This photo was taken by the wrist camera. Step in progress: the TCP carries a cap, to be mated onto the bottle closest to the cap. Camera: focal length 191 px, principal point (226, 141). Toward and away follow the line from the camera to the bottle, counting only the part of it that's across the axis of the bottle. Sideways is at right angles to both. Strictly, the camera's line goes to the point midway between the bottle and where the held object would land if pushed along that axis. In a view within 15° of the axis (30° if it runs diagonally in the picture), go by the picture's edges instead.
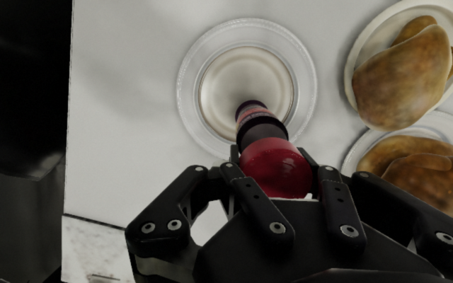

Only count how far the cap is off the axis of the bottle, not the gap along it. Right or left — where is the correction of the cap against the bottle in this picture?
Right
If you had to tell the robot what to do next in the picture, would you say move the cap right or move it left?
I'd say move it right.
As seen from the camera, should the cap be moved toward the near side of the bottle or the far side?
near
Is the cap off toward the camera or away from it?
away
